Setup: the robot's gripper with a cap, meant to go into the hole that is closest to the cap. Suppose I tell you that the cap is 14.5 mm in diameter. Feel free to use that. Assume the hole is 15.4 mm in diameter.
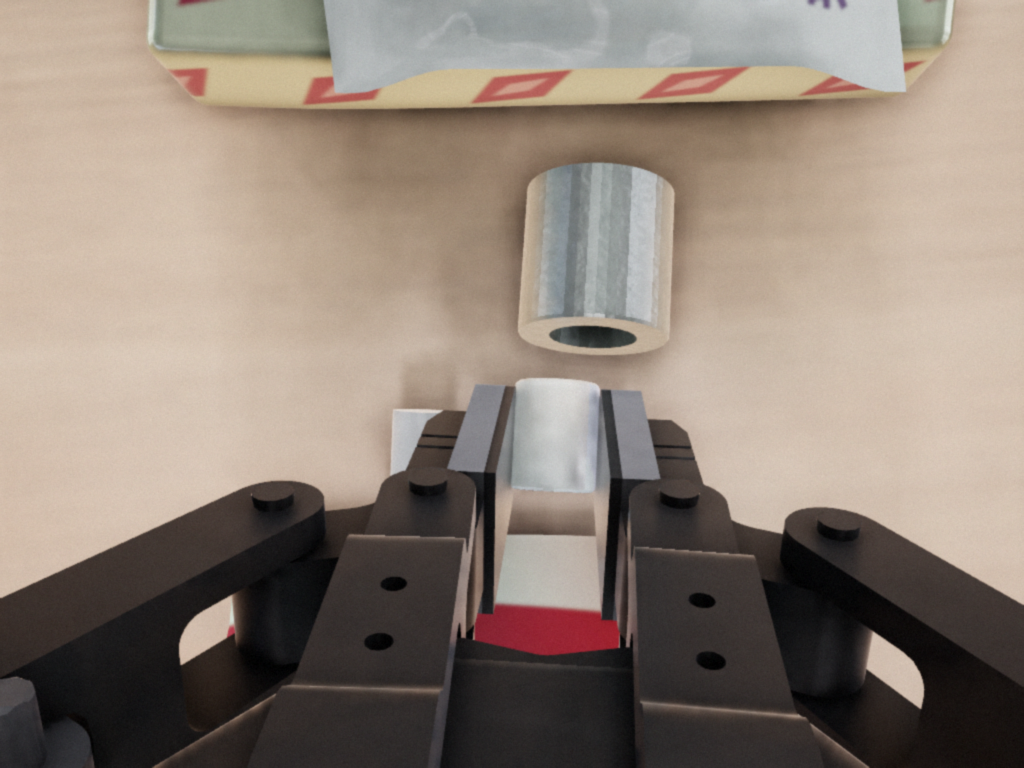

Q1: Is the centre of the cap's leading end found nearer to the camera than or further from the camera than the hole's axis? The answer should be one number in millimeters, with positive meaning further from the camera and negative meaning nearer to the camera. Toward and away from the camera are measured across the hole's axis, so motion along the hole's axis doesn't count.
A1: -3.0

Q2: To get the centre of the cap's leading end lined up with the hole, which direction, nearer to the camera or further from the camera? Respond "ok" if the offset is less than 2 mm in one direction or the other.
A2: further

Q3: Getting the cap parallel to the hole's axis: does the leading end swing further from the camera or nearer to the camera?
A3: further

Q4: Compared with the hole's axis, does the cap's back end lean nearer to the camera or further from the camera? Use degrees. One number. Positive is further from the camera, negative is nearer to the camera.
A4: 6.2

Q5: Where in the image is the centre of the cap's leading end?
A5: [557, 382]

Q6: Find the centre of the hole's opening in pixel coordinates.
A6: [592, 337]

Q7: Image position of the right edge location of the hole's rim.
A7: [637, 339]

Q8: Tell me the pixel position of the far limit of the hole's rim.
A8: [591, 347]

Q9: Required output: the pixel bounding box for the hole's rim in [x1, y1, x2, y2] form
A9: [548, 325, 636, 348]

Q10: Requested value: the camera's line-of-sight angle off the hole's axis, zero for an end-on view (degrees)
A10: 75.3 degrees

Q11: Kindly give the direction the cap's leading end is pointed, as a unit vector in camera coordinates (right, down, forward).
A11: [0.05, -0.99, 0.09]

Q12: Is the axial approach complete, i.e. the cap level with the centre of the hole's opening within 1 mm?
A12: no

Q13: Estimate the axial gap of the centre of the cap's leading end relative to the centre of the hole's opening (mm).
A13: 9.1 mm

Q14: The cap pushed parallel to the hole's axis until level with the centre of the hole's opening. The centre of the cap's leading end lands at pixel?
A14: [560, 331]

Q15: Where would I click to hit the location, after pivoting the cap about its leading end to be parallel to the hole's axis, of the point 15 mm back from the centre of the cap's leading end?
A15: [552, 468]

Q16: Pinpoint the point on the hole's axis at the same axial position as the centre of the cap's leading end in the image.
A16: [590, 387]
